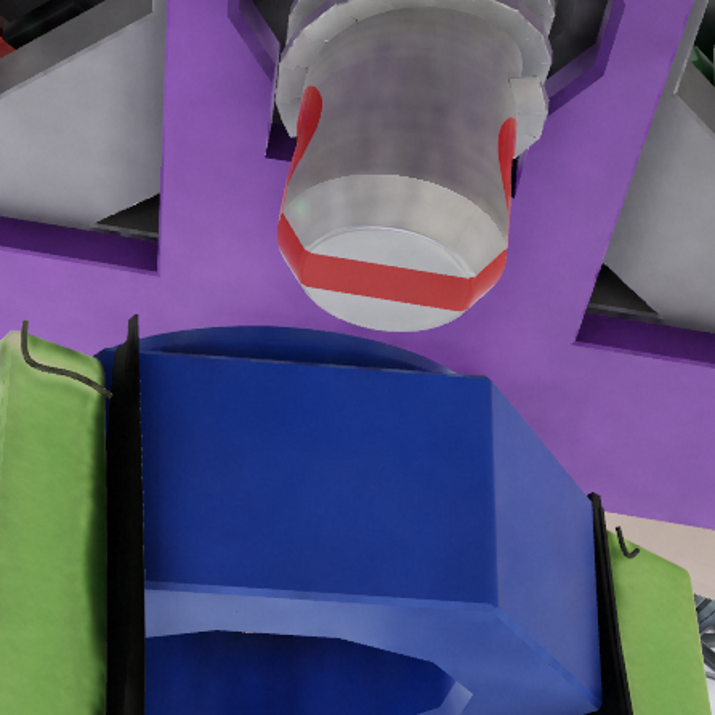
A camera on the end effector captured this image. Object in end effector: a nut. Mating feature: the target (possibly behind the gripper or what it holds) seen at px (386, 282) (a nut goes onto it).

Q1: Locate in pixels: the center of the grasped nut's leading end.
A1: (269, 421)
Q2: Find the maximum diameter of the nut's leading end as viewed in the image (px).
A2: 473
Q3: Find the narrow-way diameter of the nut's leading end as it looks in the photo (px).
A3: 193
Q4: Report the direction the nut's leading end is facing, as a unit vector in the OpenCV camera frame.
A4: [0.04, -0.83, 0.56]
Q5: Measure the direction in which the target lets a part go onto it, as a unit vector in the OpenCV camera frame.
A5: [0.15, -0.74, 0.66]
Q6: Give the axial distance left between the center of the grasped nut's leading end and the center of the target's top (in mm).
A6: 17
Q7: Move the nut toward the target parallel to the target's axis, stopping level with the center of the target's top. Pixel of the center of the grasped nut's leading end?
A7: (308, 199)
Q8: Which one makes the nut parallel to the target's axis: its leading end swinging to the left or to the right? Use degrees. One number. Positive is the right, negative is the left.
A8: 7
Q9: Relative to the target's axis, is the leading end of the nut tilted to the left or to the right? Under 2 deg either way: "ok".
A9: left
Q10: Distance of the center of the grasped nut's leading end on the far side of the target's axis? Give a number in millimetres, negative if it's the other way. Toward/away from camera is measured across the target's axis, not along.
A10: -8
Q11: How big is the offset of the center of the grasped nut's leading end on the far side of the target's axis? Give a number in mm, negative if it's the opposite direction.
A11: -8
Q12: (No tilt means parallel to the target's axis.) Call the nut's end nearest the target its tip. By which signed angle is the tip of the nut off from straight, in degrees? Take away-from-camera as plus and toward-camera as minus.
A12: -8°
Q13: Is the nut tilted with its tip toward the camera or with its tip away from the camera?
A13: It's tilted 8° with its tip toward the camera.
